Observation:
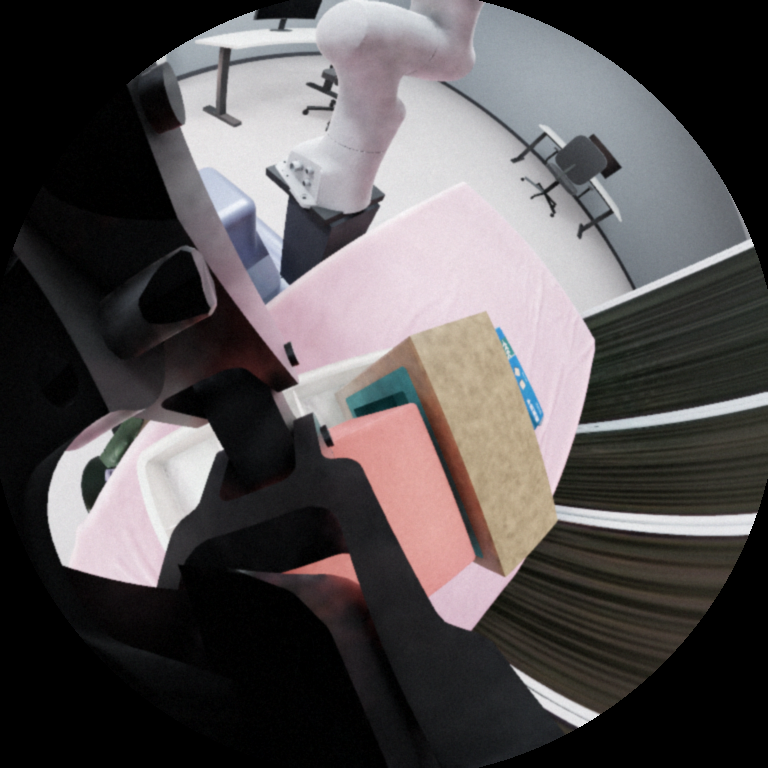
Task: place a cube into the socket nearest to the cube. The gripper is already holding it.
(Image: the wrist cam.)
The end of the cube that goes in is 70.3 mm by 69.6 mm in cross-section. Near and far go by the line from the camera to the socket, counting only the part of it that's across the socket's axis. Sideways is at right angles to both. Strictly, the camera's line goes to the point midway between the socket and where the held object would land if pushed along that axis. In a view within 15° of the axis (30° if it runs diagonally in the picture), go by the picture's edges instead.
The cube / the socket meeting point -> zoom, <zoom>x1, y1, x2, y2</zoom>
<zoom>250, 310, 600, 660</zoom>
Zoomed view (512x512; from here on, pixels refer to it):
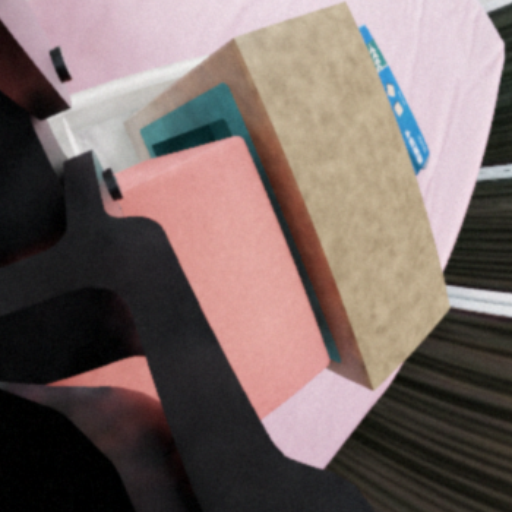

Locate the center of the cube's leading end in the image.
(226, 248)

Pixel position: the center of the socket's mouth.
(220, 228)

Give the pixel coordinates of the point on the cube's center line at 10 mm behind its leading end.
(201, 263)

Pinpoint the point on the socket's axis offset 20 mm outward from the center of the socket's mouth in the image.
(171, 255)

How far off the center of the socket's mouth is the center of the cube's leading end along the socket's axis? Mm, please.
6 mm

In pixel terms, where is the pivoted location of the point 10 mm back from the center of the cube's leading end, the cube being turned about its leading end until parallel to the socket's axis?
(200, 263)

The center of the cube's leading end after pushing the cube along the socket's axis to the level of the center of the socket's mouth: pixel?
(240, 240)

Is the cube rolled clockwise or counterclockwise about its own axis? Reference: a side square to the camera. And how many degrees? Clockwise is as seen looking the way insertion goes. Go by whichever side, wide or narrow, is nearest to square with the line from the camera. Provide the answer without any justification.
Clockwise, 20 degrees

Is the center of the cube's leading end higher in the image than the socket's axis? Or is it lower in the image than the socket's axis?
Lower

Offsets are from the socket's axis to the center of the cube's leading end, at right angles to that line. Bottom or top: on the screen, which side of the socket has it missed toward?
bottom

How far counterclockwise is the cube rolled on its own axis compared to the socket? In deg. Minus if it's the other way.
0

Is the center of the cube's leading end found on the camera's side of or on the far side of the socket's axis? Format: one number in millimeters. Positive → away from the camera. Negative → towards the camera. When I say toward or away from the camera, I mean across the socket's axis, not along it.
-11

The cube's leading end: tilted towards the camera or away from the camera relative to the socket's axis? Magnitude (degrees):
Away, 4 degrees

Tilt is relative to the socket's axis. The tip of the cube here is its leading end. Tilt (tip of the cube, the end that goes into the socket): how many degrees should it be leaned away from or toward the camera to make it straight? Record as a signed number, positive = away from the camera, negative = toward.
-4°
